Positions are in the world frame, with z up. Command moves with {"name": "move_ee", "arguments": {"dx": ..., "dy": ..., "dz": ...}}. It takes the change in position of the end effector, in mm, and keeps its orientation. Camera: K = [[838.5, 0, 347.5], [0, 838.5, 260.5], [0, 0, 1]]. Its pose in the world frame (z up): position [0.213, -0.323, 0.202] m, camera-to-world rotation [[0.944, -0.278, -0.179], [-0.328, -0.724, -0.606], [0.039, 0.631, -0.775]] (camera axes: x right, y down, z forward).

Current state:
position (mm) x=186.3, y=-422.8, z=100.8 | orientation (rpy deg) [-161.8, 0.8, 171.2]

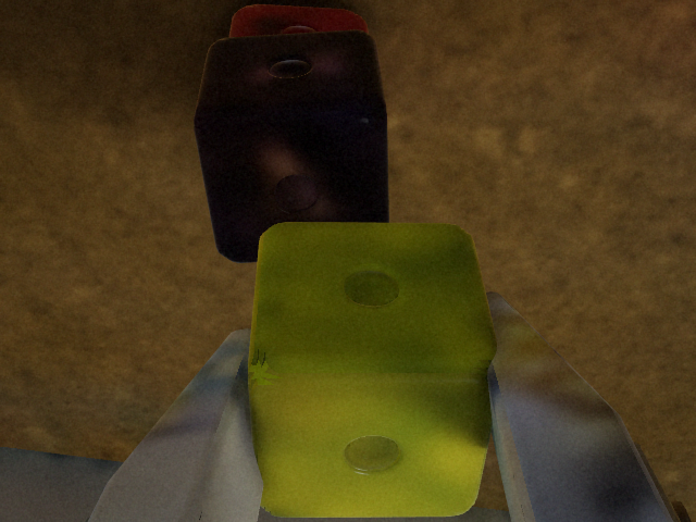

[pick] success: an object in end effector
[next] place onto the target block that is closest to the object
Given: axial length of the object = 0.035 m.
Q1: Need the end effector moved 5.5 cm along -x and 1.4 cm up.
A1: {"name": "move_ee", "arguments": {"dx": -55.0, "dy": 0.0, "dz": 14.0}}

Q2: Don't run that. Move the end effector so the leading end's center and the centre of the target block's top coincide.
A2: {"name": "move_ee", "arguments": {"dx": -8.3, "dy": 11.4, "dz": -20.3}}

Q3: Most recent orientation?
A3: [-161.8, 0.8, 171.2]
